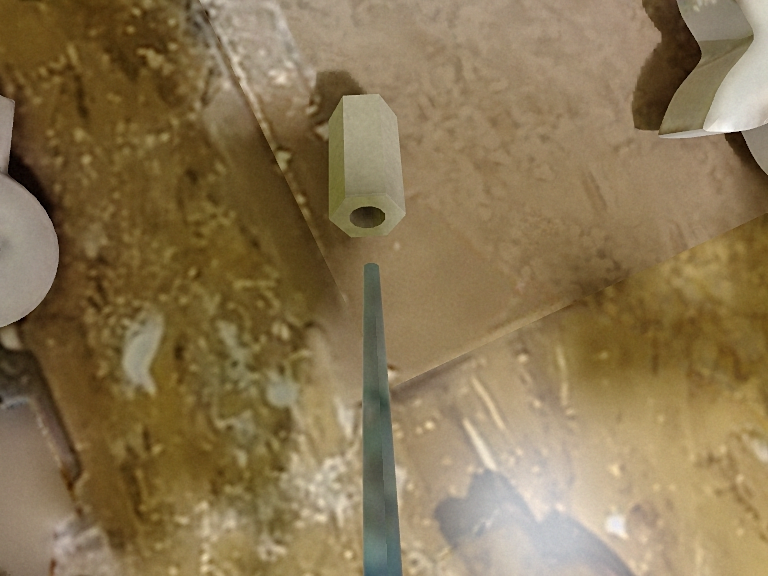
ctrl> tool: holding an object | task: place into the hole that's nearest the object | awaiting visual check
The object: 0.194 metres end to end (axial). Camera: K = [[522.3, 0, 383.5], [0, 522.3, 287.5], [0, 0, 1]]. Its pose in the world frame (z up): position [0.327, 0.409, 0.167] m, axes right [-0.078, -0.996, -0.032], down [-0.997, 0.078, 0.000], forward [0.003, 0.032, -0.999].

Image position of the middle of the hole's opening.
(367, 217)

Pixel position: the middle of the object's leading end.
(371, 267)

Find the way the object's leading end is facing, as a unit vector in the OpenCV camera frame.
[-0.05, -0.85, 0.52]

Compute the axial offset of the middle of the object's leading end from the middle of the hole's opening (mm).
11.9

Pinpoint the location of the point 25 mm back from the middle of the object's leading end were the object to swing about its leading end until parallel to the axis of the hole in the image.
(376, 378)

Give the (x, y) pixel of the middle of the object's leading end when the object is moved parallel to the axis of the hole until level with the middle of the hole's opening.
(368, 222)

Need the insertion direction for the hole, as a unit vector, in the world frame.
[0.87, 0.00, -0.49]

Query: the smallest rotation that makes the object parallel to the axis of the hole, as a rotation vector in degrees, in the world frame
[0, -2, 0]

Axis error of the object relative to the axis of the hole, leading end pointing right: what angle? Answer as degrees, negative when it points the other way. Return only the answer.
0

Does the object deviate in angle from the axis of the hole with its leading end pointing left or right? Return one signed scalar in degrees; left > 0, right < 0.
0

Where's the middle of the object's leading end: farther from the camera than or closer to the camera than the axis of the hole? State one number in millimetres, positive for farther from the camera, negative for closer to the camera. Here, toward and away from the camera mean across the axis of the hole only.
+2.0

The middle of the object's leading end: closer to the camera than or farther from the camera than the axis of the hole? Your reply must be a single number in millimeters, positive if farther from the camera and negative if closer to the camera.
+2.0

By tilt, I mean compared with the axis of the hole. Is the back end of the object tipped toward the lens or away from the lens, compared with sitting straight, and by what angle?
Toward the lens, 2°

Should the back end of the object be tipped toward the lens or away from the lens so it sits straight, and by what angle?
Away from the lens, 2°

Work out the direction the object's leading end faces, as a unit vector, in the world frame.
[0.86, 0.00, -0.52]
